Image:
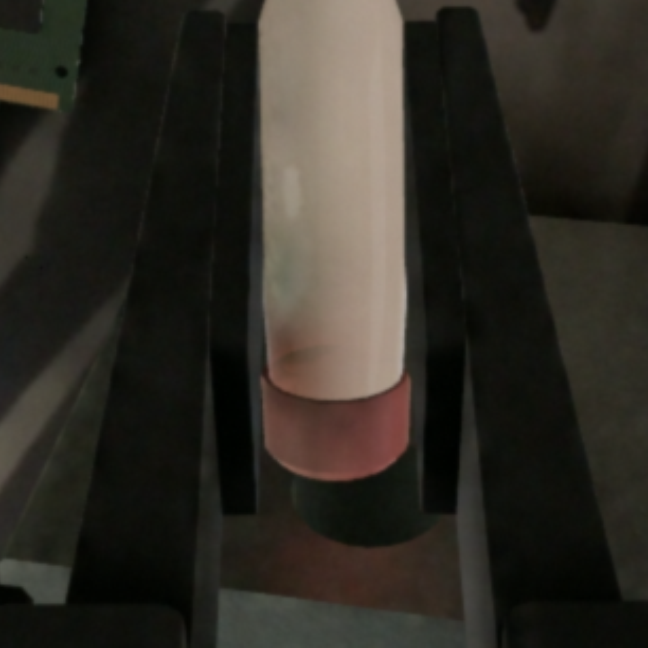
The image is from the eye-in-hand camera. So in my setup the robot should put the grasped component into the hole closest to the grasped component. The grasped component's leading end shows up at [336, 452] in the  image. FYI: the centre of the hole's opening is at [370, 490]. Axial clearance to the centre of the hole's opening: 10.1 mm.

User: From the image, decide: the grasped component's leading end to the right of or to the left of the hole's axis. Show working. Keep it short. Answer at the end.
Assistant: Leading end at [336, 452], hole at [370, 490]
Gap along the axis ≈ 10.1 mm
Pushed straight in, it lands at [338, 526]
Its miss has a component of 32.5 px to the left
Scale that way ≈ 9.36 px/mm
Offset = 32.5 / 9.36 = 3.5 mm
=> Left

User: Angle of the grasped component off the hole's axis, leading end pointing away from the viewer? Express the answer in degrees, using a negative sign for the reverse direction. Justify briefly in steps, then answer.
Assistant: Leading end at [336, 452]
30 mm back along its center line: [332, 174]
If it were straight, that would be at [331, 208]
The difference has a component of 43.1 px away from the viewer
At about 5.64 px/mm, that's 43.1 / 5.64 = 7.6 mm
Its rear end leans asin(7.6 / 30) = 15° that way, so its leading end points toward the viewer
=> -15

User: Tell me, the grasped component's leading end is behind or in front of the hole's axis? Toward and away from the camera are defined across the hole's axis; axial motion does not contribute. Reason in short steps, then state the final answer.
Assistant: Leading end at [336, 452], hole at [370, 490]
Gap along the axis ≈ 10.1 mm
Pushed straight in, it lands at [338, 526]
Its miss has a component of 36.1 px toward the viewer
Scale that way ≈ 6.61 px/mm
Offset = 36.1 / 6.61 = 5.5 mm
=> In front
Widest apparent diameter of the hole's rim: 159 px
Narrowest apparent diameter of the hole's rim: 110 px
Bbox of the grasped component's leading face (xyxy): [264, 421, 408, 487]
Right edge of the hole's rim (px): [449, 489]
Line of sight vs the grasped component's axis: 63 degrees
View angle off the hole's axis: 48 degrees
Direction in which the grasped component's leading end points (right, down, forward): [0.02, 0.97, 0.23]
